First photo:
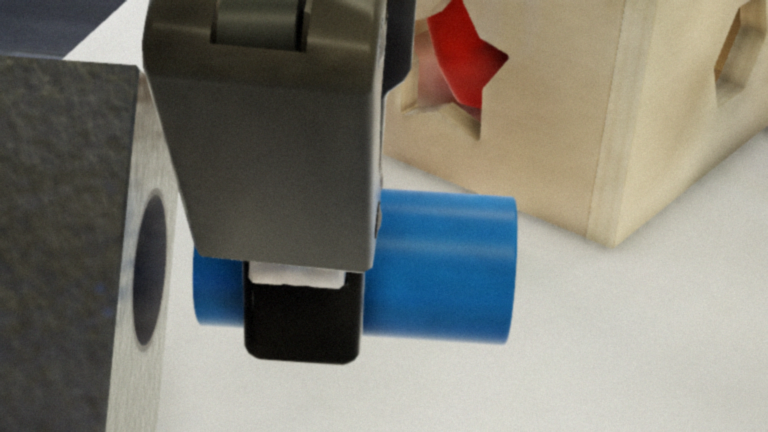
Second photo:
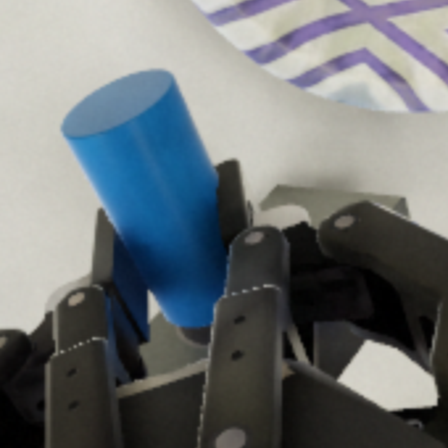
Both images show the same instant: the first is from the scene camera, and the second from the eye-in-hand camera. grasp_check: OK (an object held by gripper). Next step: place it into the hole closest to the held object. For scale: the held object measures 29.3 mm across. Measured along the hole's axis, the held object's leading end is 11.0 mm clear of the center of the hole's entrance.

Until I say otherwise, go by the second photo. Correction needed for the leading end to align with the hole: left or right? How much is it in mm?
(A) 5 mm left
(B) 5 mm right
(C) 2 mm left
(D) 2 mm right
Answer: D

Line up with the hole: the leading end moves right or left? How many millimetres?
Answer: 2 mm right

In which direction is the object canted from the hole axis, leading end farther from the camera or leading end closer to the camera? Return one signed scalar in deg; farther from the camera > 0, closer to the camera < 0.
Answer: 0

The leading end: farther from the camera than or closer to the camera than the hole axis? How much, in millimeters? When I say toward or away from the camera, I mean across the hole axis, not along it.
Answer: 5 mm closer

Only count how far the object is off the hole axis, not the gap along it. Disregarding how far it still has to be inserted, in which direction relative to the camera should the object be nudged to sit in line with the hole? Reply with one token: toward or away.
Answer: away

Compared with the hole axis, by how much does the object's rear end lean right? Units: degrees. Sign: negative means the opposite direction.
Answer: -1
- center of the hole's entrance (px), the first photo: (150, 270)
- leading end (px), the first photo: (205, 251)
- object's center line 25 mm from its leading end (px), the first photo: (331, 259)
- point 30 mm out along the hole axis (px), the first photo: (300, 281)
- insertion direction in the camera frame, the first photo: [-1.00, -0.07, 0.03]
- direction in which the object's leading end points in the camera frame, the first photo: [-1.00, -0.06, 0.02]
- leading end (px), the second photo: (211, 291)
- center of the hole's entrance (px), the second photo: (227, 307)
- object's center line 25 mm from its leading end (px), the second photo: (175, 220)
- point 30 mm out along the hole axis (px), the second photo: (188, 226)
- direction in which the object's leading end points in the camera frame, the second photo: [0.39, 0.73, 0.57]
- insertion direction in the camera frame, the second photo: [0.38, 0.73, 0.57]
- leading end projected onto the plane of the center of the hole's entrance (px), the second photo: (224, 319)
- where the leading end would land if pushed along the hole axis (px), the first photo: (150, 247)

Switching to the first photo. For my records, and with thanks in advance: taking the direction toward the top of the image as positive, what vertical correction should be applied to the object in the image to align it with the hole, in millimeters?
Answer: -4 mm

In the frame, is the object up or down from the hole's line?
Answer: It's up from the line in the frame.
